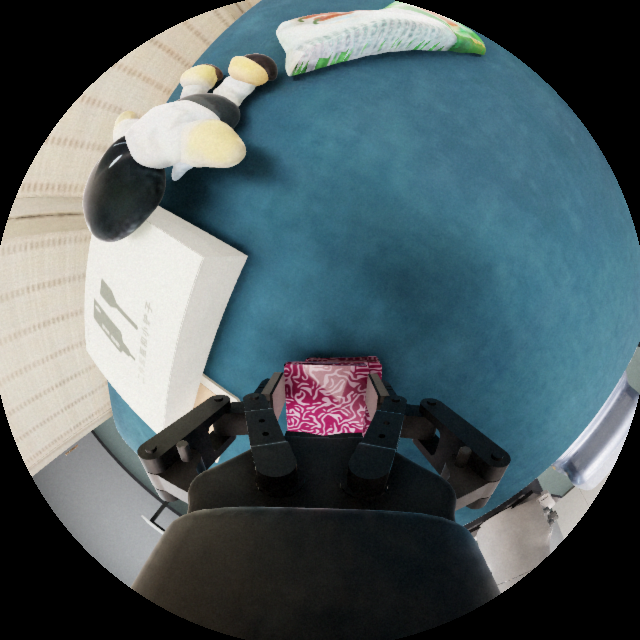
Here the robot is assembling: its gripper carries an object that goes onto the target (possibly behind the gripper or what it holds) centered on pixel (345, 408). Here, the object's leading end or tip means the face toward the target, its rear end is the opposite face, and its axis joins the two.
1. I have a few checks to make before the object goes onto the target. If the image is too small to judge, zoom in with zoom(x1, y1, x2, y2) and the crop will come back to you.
zoom(240, 320, 430, 510)
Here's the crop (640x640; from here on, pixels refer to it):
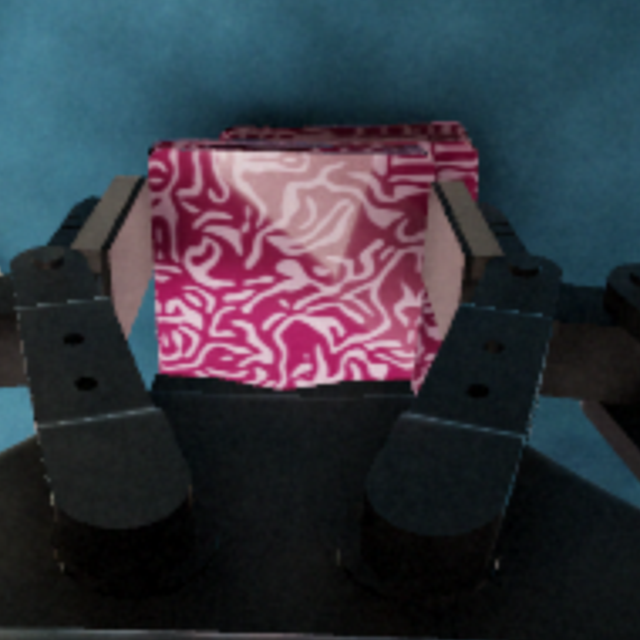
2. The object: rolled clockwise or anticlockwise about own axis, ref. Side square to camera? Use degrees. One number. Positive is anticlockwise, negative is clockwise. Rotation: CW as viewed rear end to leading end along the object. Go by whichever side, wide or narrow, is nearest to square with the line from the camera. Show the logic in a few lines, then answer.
Across its leading end, its midline runs from [157, 312] to [411, 320]
Square to the camera, that would run from [157, 312] to [411, 320]
So it's rolled about 0°
Answer: 0
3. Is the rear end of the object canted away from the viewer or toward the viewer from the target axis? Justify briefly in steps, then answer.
If it were straight, the object would be seen about 42° from end-on
It's seen about 36° from end-on
Its rear end leans 42 - 36 = 6° toward the viewer, so its leading end points away from the viewer
Answer: Toward
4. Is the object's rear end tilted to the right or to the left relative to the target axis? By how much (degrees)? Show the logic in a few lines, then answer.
Leading end at [284, 319]
10 mm back along its center line: [283, 346]
If it were straight, that would be at [275, 348]
The difference has a component of 7.3 px to the right
At about 4.72 px/mm, that's 7.3 / 4.72 = 1.5 mm
Its rear end leans asin(1.5 / 10) = 9° that way, so its leading end points to the left
Answer: 9° right
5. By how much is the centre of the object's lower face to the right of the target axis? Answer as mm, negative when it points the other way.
-14.6
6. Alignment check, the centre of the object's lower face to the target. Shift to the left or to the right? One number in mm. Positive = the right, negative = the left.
+14.6
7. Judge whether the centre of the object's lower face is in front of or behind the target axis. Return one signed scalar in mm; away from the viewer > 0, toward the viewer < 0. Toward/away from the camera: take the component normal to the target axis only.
-4.7
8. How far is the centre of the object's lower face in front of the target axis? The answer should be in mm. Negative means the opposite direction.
+4.7
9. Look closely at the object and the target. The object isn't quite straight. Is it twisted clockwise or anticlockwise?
clockwise
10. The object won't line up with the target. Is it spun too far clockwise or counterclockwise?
It's spun 5° too far clockwise.
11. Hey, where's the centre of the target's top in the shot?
[353, 298]
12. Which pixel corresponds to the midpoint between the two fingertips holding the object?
[287, 229]
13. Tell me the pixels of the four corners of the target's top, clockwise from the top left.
[220, 138], [480, 141], [461, 419], [254, 408]
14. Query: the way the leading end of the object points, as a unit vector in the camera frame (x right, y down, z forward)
[0.04, -0.20, 0.98]
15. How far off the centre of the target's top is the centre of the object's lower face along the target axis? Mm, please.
18.6 mm
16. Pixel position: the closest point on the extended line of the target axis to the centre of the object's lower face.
[344, 348]
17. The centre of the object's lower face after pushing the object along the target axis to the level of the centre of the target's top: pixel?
[298, 271]
